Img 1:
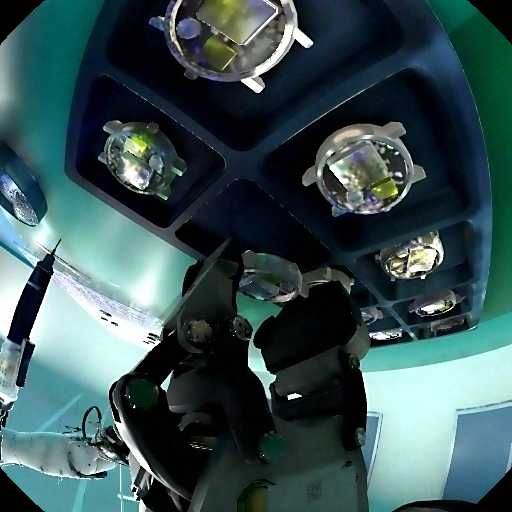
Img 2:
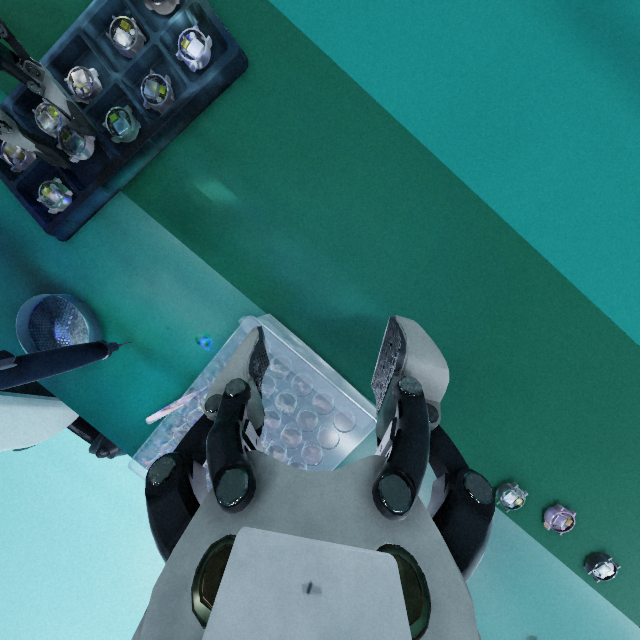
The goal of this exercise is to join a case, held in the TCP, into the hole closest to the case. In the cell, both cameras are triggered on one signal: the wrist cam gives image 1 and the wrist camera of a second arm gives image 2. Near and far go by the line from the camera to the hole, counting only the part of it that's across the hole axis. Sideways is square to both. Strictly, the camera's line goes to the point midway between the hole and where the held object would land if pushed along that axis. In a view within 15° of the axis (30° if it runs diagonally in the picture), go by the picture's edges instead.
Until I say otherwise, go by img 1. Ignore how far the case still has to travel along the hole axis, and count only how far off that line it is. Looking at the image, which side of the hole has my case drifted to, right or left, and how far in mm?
Right, 12 mm
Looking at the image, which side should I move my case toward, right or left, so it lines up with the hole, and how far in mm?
Left, 12 mm
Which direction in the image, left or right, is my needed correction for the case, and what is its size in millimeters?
Left, 12 mm
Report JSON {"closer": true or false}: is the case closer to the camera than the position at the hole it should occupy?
{"closer": false}
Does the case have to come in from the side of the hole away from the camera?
Yes
